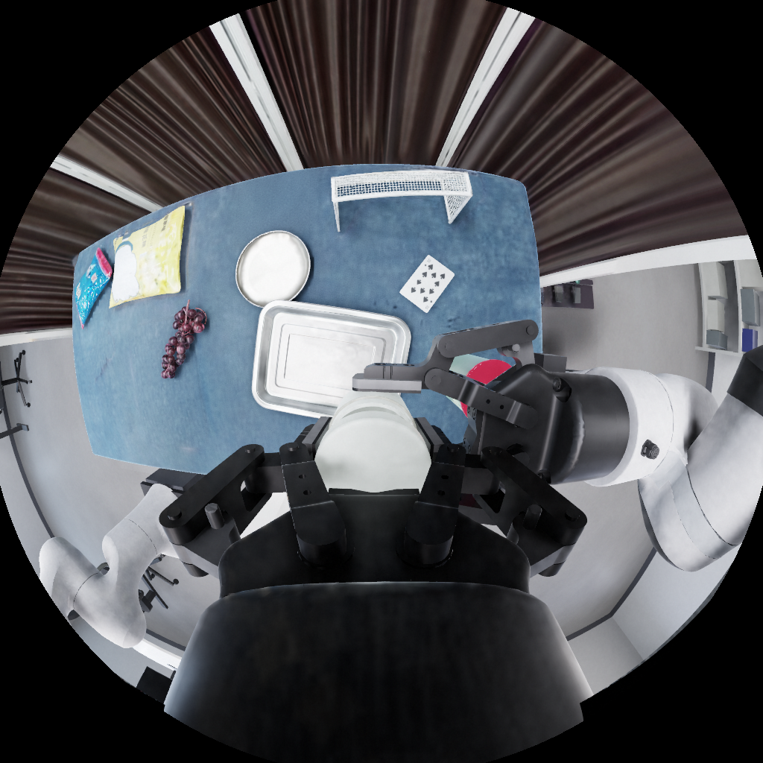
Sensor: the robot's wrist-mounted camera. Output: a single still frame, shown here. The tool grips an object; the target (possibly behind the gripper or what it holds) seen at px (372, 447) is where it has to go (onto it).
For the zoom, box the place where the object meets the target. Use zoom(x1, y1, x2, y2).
zoom(290, 380, 460, 550)
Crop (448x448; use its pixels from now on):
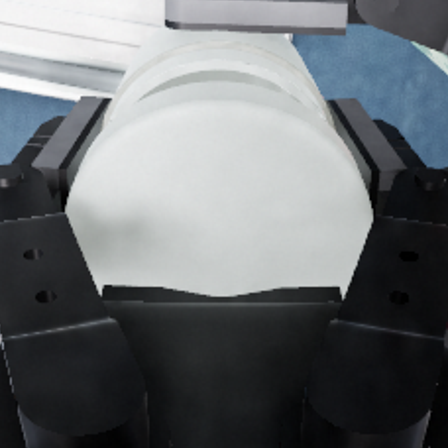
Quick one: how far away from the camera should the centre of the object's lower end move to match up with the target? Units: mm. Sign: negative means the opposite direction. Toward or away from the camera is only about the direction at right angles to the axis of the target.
-5.7
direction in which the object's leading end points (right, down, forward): [-0.03, -0.22, 0.97]
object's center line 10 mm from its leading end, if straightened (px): [219, 245]
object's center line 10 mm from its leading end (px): [218, 247]
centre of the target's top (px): [218, 177]
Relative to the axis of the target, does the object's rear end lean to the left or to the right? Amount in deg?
0°
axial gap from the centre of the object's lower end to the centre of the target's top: 5.4 mm
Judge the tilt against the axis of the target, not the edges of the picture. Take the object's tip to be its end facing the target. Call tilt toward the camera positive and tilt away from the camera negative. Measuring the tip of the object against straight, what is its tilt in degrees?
+3°
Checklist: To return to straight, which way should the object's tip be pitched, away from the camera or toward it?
The tip should be pitched 3° away from the camera.
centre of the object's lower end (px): [218, 218]
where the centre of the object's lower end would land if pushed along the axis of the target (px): [218, 205]
